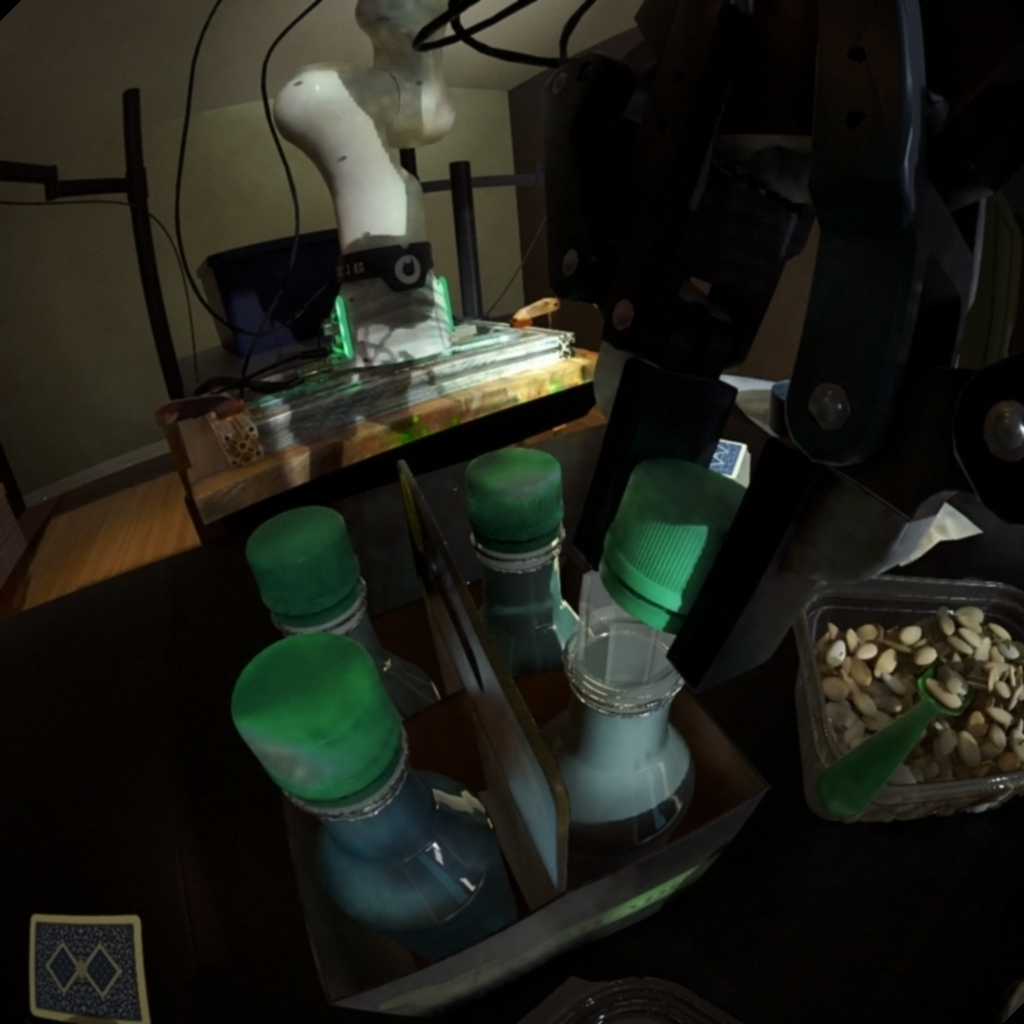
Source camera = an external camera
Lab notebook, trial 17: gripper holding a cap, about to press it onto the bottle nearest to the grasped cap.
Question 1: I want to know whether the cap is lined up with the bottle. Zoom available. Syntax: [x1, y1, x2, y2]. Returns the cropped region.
[540, 430, 820, 710]
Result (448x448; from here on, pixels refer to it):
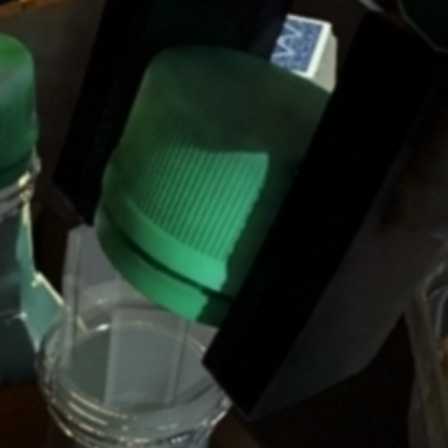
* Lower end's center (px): (202, 252)
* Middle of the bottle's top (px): (151, 258)
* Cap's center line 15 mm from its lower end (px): (257, 133)
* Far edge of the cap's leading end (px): (203, 195)
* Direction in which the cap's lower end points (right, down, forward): [-0.21, 0.85, 0.48]
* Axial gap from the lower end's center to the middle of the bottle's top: 3.5 mm
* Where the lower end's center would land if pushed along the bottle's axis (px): (198, 276)
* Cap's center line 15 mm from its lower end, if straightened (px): (219, 132)
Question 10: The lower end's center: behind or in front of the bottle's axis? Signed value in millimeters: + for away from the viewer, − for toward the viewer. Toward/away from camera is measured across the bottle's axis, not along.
-2.1
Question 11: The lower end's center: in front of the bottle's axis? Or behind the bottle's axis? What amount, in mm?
In front, 2.1 mm
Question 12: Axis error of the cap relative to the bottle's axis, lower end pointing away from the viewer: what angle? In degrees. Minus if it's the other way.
-7
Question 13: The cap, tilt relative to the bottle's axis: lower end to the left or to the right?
Left
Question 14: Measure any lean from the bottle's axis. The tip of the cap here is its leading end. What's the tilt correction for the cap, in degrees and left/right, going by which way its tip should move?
15° right
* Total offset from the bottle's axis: 5.9 mm
